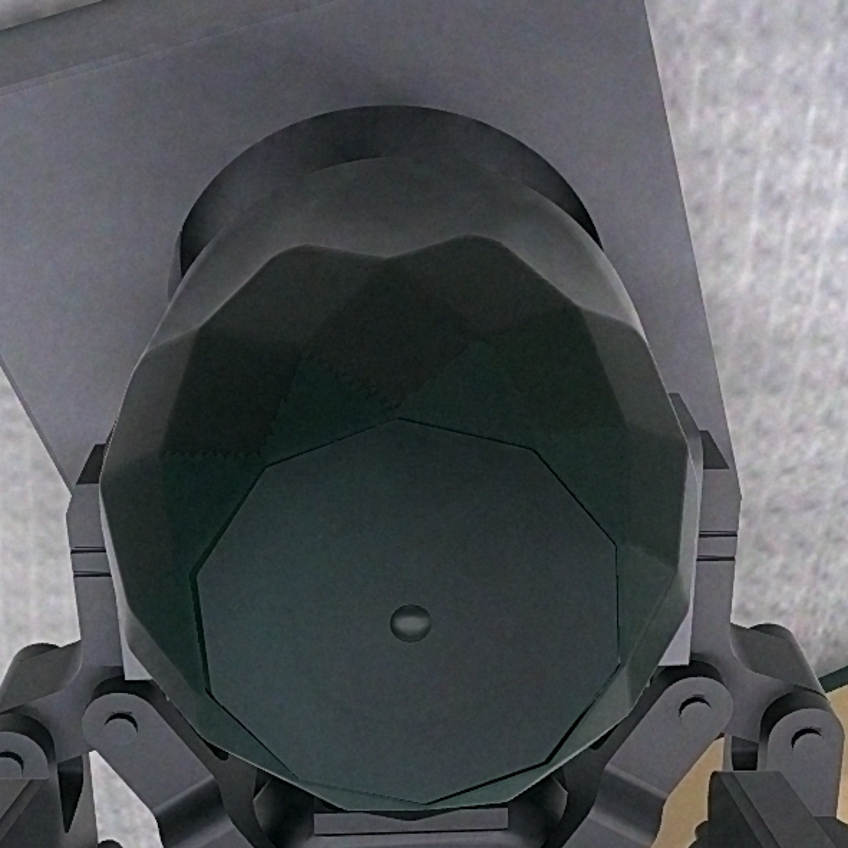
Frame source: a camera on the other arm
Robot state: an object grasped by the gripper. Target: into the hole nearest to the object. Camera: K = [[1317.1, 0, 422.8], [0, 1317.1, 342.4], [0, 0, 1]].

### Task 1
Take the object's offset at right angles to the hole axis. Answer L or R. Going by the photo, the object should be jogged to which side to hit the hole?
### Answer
L

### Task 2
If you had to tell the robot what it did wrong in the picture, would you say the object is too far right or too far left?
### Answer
I'd say it's too far right.

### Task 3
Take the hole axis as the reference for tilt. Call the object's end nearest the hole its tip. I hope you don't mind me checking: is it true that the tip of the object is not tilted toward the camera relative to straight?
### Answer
Yes

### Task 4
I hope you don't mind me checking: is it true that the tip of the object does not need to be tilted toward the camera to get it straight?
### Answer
No

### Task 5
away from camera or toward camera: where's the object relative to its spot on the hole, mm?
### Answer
toward camera, 3 mm

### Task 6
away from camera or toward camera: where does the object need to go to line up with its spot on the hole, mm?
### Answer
away from camera, 3 mm

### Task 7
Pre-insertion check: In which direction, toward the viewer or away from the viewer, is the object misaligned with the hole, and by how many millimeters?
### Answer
Toward the viewer, 3 mm
